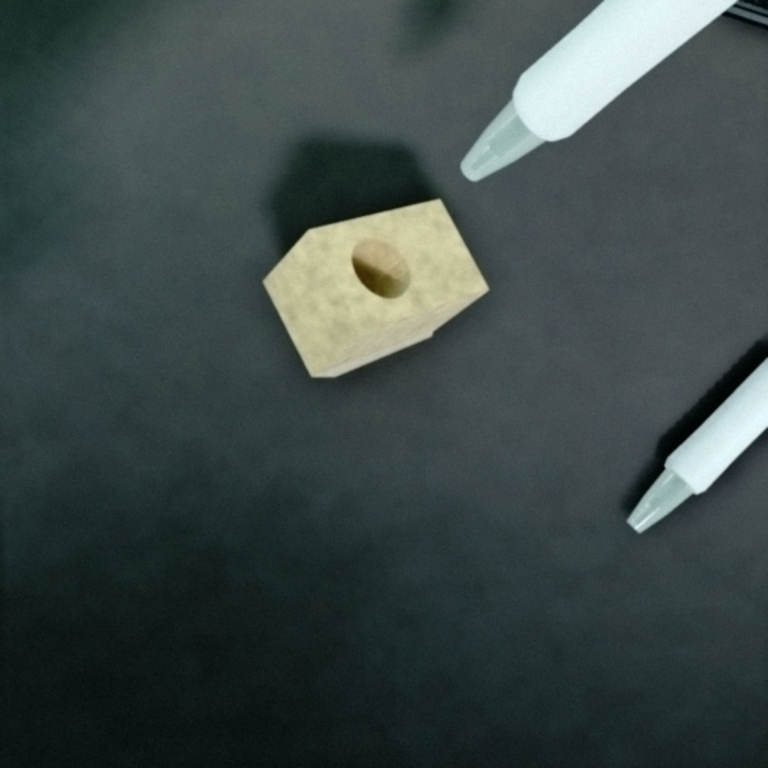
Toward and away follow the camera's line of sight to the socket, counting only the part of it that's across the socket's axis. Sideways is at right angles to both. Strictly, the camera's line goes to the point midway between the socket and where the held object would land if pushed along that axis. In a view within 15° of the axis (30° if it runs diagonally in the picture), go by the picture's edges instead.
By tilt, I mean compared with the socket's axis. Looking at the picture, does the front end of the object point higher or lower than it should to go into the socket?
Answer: higher

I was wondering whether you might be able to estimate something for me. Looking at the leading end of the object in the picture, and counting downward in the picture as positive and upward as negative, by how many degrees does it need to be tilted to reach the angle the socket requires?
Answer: +2°

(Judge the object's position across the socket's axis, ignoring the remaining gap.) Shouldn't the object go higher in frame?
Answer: No
